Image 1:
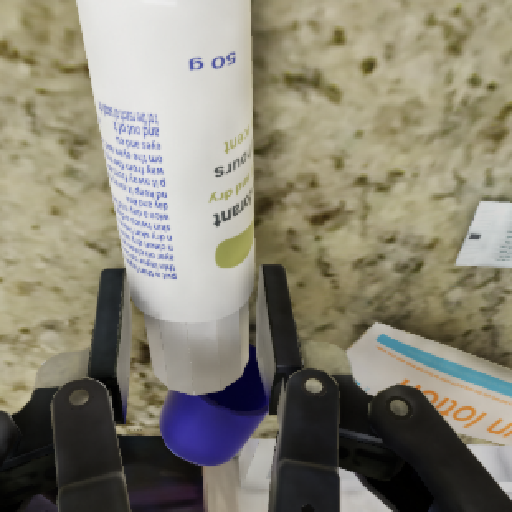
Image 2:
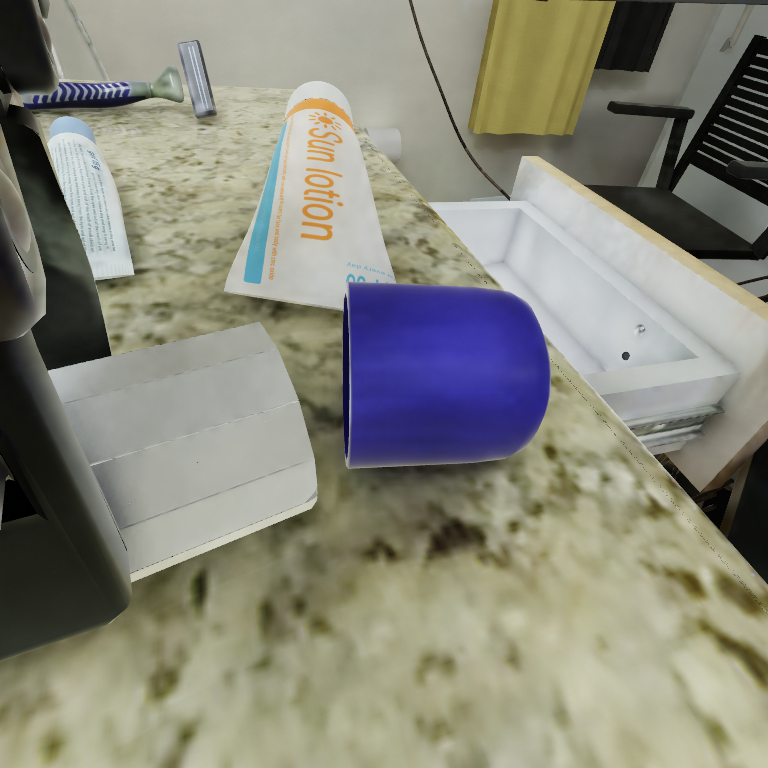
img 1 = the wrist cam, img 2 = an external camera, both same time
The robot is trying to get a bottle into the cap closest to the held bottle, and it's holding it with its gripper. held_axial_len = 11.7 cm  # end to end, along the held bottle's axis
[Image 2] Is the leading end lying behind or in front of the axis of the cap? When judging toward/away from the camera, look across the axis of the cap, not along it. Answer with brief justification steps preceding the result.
Image 2: leading end at (280, 415), cap at (346, 376)
Image 1: leading end at (200, 355), cap at (232, 371)
Let g be the gap along the axis, d the offset away from image 2's camera, and s the offset downward in image 2
s ≈ 7.2 mm
In image 2 it looks 11.0 mm out along the axis: 1.0 g + 0.04 d = 11.0
In image 1 it looks -1.2 mm out along the axis: 0.72 g + 0.66 d + 0.22 s = -1.2
Solving: g = 11.7 mm, d = -17.0 mm
Answer: In front

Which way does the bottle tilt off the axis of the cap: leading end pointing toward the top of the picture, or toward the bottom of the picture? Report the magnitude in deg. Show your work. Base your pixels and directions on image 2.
Leading end at (280, 415)
20 mm back along its center line: (154, 456)
If it were straight, that would be at (155, 416)
The difference has a component of 36.9 px toward the bottom of the picture
At about 6.37 px/mm, that's 36.9 / 6.37 = 5.8 mm
Its tail end leans asin(5.8 / 20) = 17° that way, so its leading end points toward the top of the picture
Answer: 17° up

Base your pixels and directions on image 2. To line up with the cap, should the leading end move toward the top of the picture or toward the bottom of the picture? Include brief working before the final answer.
Leading end at (280, 415), cap at (346, 376)
Gap along the axis ≈ 11.7 mm
Pushed straight in, it lands at (350, 414)
Its miss has a component of 37.8 px toward the bottom of the picture
Scale that way ≈ 5.28 px/mm
Offset = 37.8 / 5.28 = 7.2 mm
Answer: Up

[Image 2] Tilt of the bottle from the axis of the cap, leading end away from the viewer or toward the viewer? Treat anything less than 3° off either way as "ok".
Away
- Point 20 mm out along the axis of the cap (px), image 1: (254, 335)
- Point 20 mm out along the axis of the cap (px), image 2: (246, 376)
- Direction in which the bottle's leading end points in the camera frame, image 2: [0.87, -0.28, 0.40]
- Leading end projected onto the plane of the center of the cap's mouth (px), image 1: (188, 377)

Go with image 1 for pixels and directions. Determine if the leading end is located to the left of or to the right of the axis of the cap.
Left

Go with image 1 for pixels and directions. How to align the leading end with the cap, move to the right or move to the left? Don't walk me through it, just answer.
Right
